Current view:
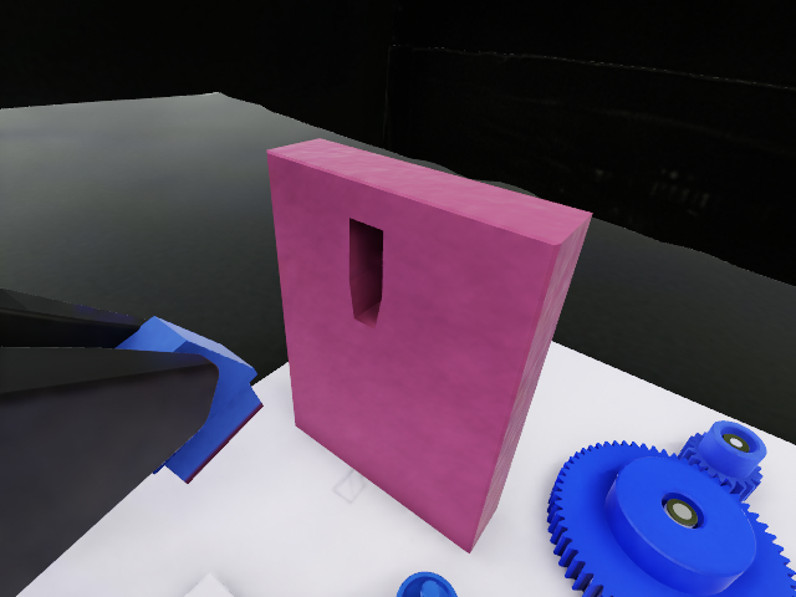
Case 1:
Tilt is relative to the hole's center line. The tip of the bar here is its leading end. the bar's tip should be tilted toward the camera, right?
no
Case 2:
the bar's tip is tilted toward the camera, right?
yes
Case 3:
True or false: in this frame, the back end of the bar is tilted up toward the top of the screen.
False
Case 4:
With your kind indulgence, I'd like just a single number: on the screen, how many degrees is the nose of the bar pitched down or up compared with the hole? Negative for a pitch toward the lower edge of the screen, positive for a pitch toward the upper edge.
+12°
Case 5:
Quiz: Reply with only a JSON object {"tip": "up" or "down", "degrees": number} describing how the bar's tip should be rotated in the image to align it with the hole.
{"tip": "down", "degrees": 12}
